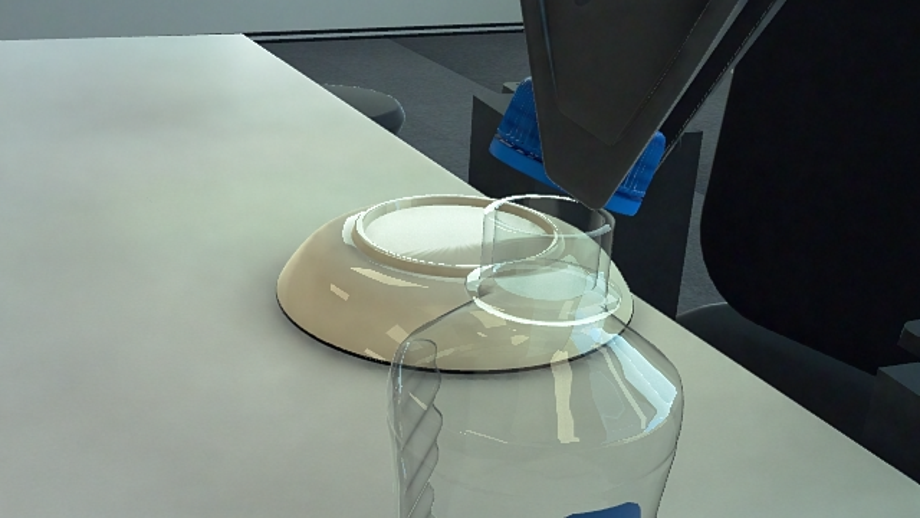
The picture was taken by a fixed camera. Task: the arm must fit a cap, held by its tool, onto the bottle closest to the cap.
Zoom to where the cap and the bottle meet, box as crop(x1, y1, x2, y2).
crop(400, 50, 660, 310)
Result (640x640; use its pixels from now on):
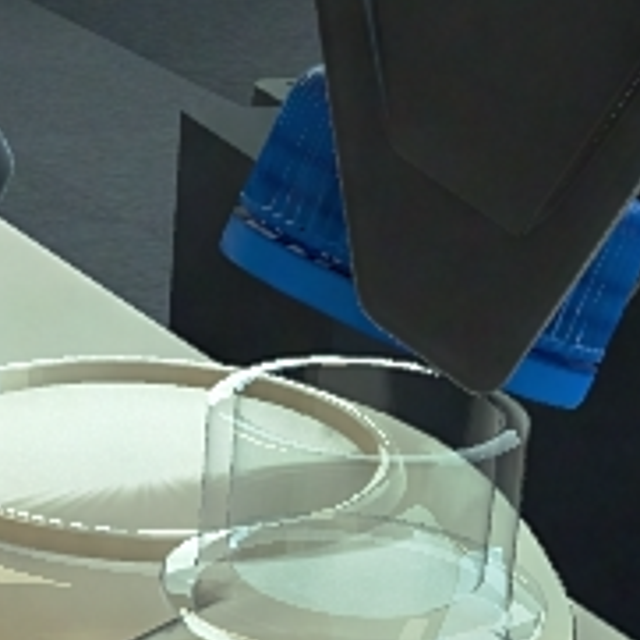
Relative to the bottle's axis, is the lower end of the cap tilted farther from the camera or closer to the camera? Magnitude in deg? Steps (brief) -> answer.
If it were straight, the cap would be seen about 73° from end-on
It's seen about 84° from end-on
Its rear end leans 84 - 73 = 11° farther from the camera, so its lower end points closer to the camera
Answer: 11° closer
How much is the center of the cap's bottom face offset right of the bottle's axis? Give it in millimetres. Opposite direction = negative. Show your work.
Lower end at [398, 324], bottle at [368, 406]
Gap along the axis ≈ 7.3 mm
Pushed straight on, it lands at [390, 409]
Its miss has a component of 22.1 px right
Scale that way ≈ 12.15 px/mm
Offset = 22.1 / 12.15 = 1.8 mm
Answer: +1.8
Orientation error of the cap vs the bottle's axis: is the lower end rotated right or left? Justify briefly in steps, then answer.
Lower end at [398, 324]
10 mm back along its center line: [449, 210]
If it were straight, that would be at [410, 204]
The difference has a component of 40.6 px right
At about 12.52 px/mm, that's 40.6 / 12.52 = 3.2 mm
Its rear end leans asin(3.2 / 10) = 19° that way, so its lower end points left
Answer: left
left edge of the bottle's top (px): [207, 391]
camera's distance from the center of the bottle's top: 20.6 cm
